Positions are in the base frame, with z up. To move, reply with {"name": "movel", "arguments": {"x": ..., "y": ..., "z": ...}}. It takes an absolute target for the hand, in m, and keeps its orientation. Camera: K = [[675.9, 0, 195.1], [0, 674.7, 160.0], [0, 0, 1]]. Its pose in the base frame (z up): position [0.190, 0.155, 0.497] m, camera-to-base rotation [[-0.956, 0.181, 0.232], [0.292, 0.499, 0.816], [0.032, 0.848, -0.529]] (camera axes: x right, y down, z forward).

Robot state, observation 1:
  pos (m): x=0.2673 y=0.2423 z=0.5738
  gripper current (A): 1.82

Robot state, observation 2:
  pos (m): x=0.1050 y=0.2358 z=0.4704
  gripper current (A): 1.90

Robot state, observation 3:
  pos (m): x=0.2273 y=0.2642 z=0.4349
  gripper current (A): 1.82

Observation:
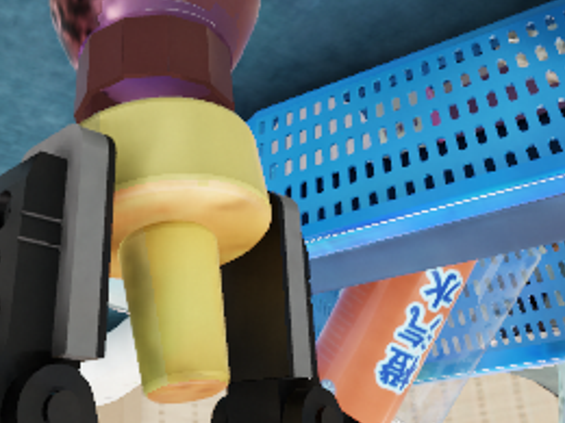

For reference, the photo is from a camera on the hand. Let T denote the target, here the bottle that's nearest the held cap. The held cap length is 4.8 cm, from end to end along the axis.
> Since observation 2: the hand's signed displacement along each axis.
x=0.1223 y=0.0284 z=-0.0355
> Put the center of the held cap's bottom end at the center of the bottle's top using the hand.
{"name": "movel", "arguments": {"x": 0.2286, "y": 0.2683, "z": 0.4237}}
